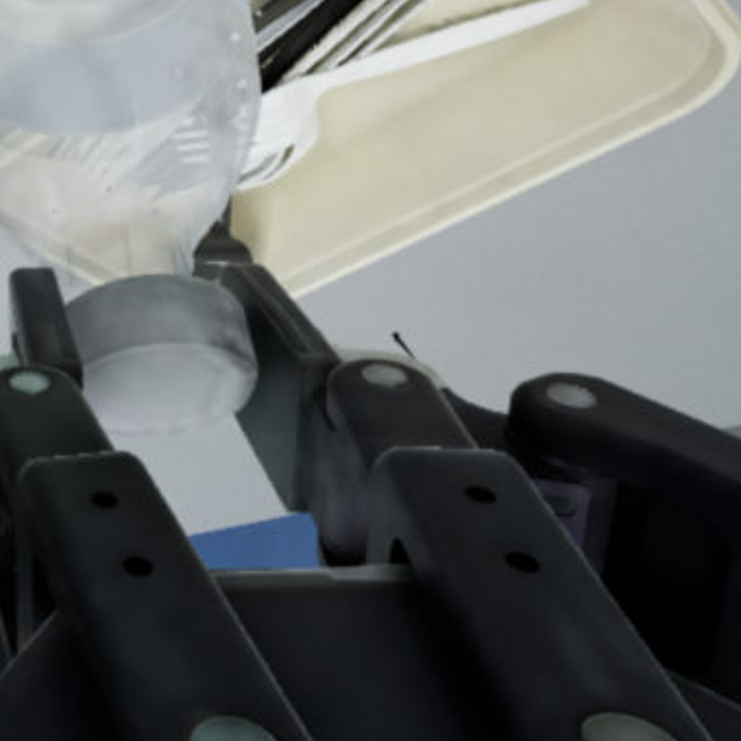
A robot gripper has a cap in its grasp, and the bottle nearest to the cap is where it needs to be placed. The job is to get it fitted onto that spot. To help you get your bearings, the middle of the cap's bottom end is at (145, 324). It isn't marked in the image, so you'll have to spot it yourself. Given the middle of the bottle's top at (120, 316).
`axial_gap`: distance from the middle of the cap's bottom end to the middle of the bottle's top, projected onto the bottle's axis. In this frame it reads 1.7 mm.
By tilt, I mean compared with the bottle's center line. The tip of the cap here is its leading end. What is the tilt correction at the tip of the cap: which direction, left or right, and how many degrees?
Right, 2°

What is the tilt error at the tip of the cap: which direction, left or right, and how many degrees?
Left, 2°

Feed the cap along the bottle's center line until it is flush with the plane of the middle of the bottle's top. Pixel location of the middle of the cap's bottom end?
(144, 314)

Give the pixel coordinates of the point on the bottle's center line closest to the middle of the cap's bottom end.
(121, 326)
